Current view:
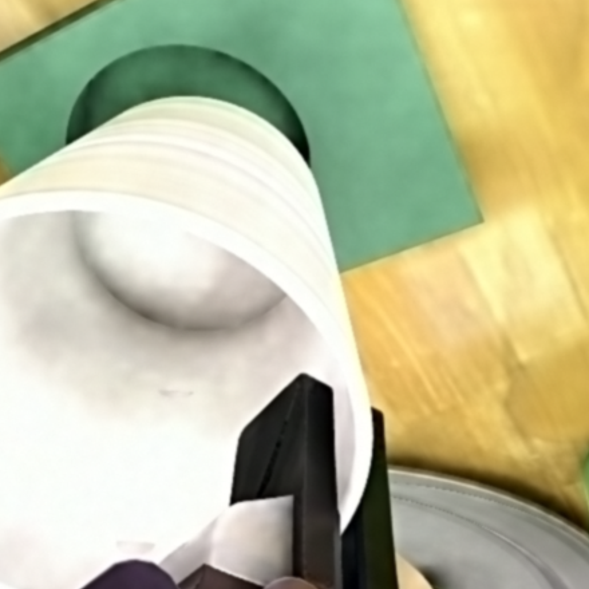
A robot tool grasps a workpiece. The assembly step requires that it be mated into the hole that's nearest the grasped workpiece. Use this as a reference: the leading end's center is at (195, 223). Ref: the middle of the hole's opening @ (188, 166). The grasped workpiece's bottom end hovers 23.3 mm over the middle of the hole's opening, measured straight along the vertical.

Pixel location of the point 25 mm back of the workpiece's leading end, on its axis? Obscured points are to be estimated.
(178, 266)

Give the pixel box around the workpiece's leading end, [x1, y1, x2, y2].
[68, 95, 323, 334]

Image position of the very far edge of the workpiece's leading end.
(162, 327)

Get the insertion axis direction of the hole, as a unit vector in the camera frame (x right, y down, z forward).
[0.05, -0.56, 0.83]

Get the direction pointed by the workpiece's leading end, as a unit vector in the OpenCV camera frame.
[0.03, -0.39, 0.92]

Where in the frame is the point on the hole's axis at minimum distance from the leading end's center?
(174, 210)

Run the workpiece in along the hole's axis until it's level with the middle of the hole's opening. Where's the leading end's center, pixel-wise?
(207, 178)

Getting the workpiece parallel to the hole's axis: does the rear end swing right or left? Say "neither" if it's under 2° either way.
right

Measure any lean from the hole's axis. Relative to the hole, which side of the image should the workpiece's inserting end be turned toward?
Left

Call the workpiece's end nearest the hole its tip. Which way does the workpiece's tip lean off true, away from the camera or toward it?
Away

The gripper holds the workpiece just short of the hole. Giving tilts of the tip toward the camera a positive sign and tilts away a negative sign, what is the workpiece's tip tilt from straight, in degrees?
-11°

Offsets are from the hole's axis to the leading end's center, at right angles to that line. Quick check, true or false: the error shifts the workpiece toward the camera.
False

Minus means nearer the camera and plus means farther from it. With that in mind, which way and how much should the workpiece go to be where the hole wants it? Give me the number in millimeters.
-2.0 mm

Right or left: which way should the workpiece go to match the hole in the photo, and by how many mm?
Left, 6.0 mm

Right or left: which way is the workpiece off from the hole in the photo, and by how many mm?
Right, 6.0 mm
